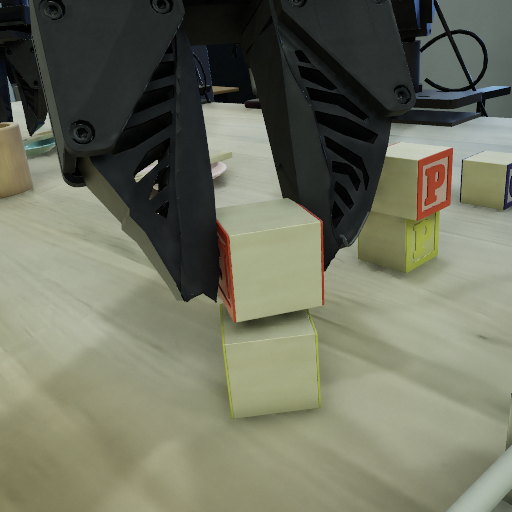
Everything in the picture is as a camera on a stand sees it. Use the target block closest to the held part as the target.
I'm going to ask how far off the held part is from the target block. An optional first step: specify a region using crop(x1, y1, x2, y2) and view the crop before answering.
crop(170, 160, 400, 390)
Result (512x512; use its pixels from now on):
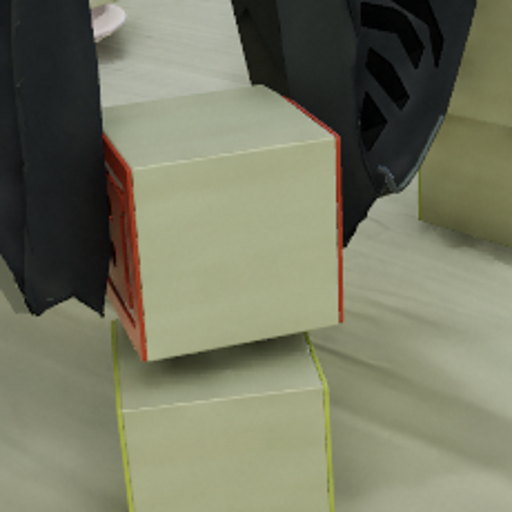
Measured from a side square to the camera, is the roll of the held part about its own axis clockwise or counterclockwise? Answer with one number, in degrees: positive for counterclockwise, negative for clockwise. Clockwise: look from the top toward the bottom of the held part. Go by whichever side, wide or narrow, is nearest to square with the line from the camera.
+16
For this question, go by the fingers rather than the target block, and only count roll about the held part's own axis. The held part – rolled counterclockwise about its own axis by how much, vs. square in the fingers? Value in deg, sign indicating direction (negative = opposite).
-8
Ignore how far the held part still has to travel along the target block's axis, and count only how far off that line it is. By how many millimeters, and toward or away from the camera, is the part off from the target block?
3.8 mm away from the camera.
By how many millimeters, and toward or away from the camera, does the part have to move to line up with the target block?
3.8 mm toward the camera.
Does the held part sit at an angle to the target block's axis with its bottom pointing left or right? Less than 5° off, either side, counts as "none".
none
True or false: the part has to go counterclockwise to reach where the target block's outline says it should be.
False.
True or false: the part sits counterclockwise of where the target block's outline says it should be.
True.
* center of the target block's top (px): x=212, y=349
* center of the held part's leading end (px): x=215, y=302
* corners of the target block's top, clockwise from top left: x=109, y=318, x=294, y=296, x=329, y=385, x=115, y=411
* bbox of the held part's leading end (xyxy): [99, 250, 344, 363]
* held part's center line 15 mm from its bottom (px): x=210, y=211
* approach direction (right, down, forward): [0.09, 0.92, 0.38]
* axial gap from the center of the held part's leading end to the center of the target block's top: 6.0 mm
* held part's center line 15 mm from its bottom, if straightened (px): x=207, y=211
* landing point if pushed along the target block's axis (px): x=218, y=337
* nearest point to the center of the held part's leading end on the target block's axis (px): x=208, y=314
